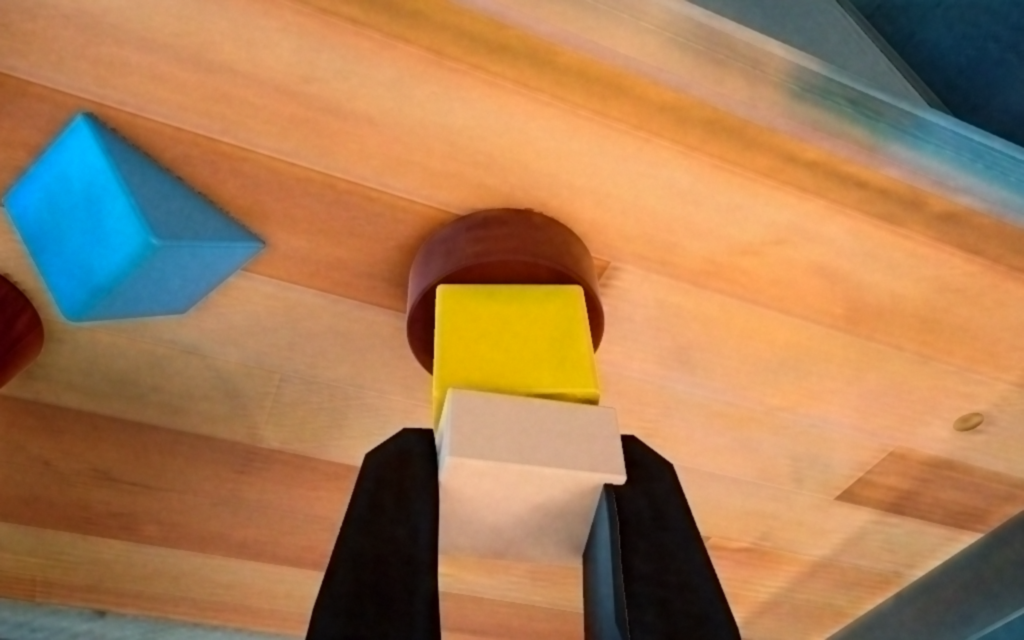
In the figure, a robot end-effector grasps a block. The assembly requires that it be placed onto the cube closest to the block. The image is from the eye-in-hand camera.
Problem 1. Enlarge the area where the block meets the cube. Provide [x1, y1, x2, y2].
[340, 300, 640, 600]
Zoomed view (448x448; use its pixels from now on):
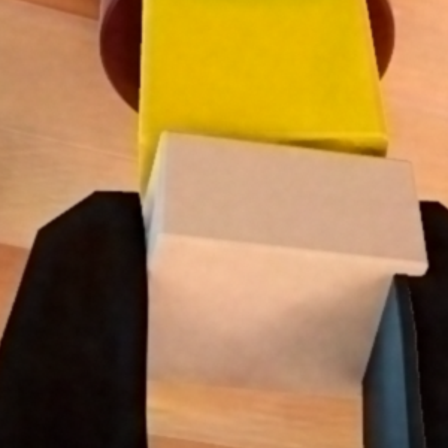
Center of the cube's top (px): [259, 217]
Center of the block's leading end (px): [262, 219]
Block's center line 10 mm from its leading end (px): [264, 293]
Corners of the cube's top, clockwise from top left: [136, 139], [393, 138], [364, 284], [141, 287]
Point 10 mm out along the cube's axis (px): [263, 288]
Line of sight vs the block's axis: 54 deg
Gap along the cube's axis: 2 mm
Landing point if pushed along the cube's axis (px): [261, 207]
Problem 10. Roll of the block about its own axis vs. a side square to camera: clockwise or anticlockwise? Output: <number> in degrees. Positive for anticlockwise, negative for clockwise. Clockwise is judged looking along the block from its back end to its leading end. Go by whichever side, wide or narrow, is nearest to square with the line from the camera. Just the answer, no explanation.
-14
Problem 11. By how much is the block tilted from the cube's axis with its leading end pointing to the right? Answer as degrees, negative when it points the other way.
2
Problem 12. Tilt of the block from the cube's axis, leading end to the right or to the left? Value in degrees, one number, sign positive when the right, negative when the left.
2
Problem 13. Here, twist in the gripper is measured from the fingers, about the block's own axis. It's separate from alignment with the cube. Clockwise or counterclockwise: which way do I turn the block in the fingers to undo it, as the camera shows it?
counterclockwise
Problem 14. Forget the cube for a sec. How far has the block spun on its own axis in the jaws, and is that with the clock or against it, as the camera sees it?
8 degrees with the clock
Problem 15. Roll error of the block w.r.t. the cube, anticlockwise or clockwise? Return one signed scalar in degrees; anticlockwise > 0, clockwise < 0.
-10
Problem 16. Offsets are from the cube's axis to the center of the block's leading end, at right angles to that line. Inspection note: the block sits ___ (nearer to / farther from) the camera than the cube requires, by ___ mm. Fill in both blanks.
Nearer to, 2 mm
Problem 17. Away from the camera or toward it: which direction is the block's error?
Toward the camera.
